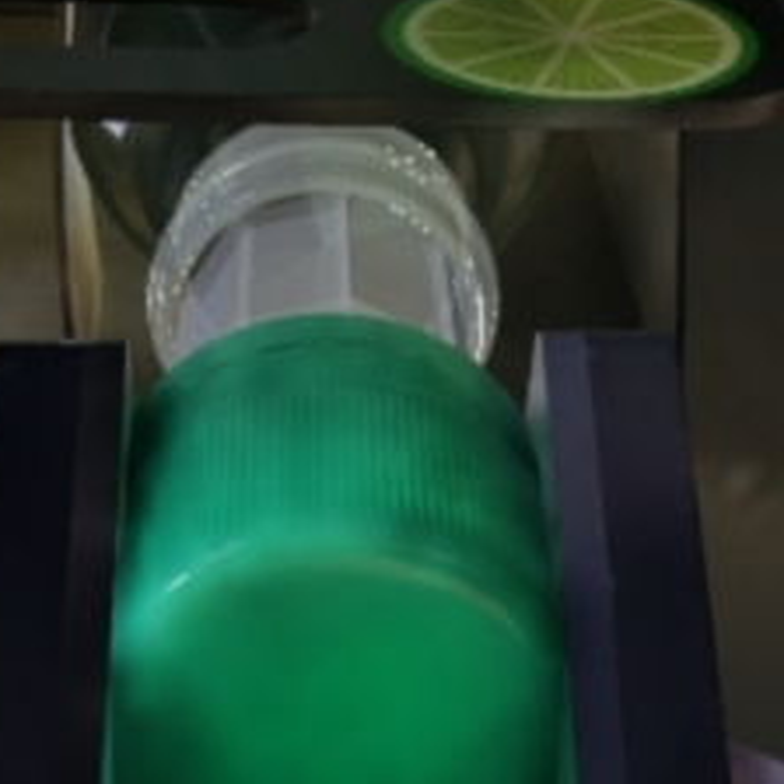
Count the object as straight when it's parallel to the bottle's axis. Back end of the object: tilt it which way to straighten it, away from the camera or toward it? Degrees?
Toward the camera, 3.7°
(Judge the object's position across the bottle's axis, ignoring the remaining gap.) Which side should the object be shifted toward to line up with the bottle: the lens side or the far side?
the far side
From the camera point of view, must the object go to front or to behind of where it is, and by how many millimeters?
To behind, 7.7 mm
